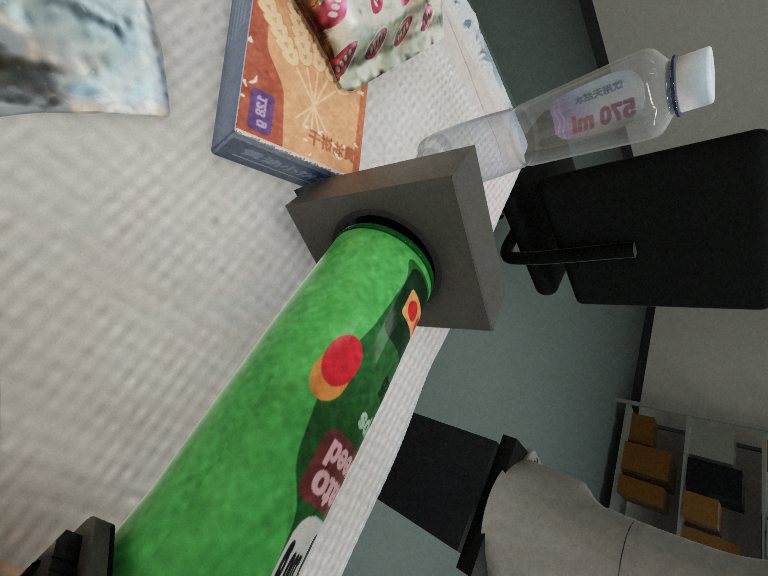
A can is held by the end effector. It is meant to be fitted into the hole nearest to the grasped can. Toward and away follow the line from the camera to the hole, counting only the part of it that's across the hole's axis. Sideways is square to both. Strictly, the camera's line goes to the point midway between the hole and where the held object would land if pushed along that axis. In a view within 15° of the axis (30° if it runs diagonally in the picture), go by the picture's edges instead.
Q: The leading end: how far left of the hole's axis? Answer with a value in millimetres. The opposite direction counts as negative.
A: -1

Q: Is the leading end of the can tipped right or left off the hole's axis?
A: Left

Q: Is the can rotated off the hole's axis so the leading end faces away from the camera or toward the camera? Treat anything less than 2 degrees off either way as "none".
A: Toward
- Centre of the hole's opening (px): (384, 263)
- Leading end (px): (383, 267)
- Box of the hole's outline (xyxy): [337, 215, 435, 305]
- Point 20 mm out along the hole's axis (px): (370, 283)
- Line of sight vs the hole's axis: 46 degrees
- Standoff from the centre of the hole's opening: 4 mm
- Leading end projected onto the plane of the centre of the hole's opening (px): (386, 263)
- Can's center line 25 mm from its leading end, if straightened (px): (364, 293)
